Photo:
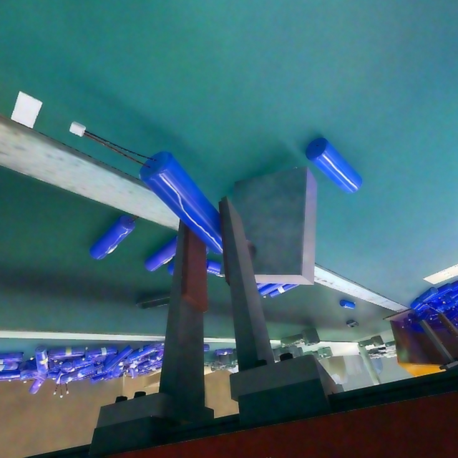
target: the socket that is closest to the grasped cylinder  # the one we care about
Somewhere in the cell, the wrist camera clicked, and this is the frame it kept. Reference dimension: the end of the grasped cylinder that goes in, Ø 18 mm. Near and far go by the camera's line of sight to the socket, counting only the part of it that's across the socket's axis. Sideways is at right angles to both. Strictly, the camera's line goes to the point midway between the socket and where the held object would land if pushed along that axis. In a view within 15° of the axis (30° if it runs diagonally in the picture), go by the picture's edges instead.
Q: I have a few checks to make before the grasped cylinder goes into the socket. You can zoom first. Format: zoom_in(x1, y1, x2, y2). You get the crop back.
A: zoom_in(130, 150, 300, 320)
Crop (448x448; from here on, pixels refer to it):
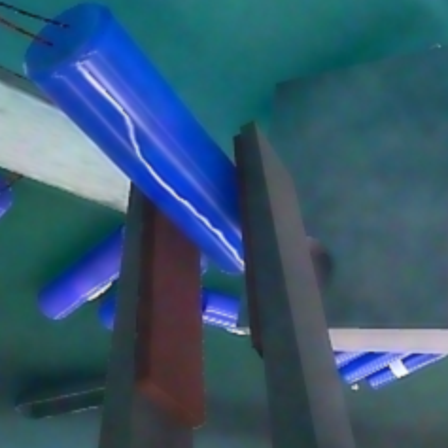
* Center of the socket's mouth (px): [299, 271]
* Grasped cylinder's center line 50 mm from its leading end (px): [121, 102]
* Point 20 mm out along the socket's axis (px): [258, 245]
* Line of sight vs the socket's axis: 36°
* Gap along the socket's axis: 26.7 mm
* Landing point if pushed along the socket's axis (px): [303, 278]

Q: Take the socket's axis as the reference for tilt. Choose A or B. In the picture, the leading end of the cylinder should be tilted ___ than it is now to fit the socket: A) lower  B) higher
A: B

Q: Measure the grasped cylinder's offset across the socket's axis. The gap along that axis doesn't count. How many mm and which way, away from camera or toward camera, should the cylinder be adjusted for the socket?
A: 2.4 mm away from the camera.

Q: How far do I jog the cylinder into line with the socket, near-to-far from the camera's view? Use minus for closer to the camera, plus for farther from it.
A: +2.4 mm
